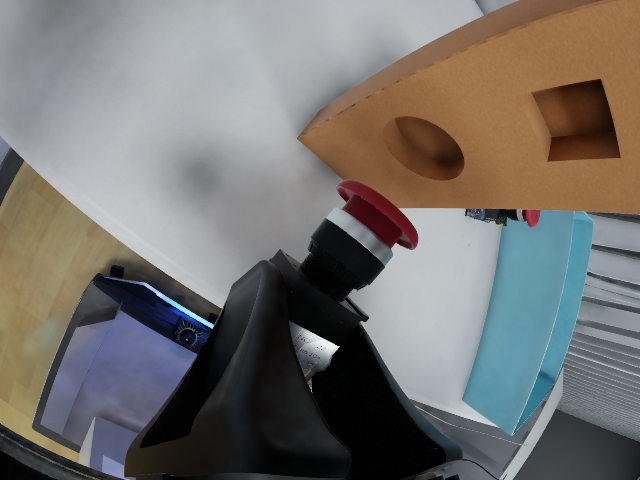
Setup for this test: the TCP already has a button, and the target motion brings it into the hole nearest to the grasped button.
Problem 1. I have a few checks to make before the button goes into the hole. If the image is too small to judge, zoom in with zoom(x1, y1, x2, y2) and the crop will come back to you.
zoom(150, 50, 540, 440)
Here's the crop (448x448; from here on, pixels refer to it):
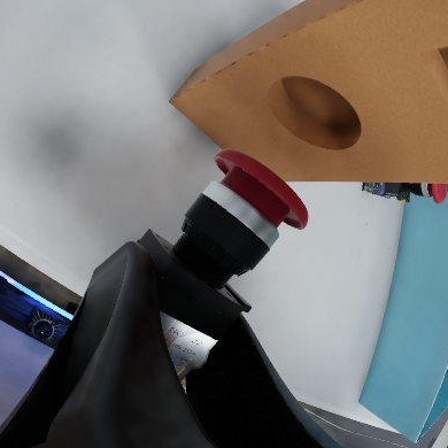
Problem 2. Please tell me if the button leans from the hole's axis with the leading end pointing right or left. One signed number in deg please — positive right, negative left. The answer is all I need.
8
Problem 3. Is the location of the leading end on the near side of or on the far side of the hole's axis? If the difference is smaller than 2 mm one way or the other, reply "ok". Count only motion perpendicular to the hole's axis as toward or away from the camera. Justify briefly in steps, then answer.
Leading end at [268, 180], hole at [312, 115]
Gap along the axis ≈ 34.2 mm
Pushed straight in, it lands at [310, 108]
Its miss has a component of 4.4 px to the near side
Scale that way ≈ 1.53 px/mm
Offset = 4.4 / 1.53 = 2.9 mm
=> near side
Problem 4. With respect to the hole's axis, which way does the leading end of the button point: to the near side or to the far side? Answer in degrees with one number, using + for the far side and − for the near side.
-10
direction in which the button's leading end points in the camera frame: [0.63, -0.77, -0.01]
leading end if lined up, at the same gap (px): [272, 186]
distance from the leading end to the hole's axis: 3.6 mm
